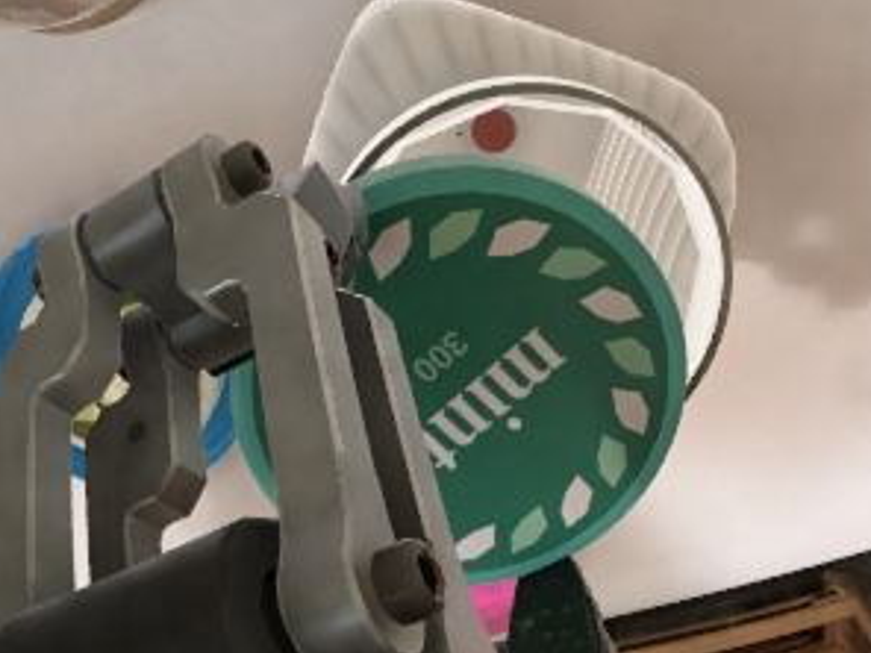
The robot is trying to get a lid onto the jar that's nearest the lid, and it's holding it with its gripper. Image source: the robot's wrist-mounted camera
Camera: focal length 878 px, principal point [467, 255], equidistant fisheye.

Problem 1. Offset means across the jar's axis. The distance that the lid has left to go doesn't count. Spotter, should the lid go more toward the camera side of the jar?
Yes

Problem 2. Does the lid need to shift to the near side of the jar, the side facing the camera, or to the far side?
near

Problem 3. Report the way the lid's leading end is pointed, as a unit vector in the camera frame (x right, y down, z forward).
[-0.10, -0.27, 0.96]

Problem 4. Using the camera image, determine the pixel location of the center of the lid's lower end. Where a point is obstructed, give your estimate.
[458, 374]

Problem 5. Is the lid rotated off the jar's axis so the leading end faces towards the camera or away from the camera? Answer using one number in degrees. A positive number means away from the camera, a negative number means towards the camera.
1

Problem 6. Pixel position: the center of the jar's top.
[529, 300]

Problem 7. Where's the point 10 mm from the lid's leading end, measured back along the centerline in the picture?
[463, 395]

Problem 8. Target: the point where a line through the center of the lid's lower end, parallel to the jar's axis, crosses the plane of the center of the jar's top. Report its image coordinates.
[457, 367]
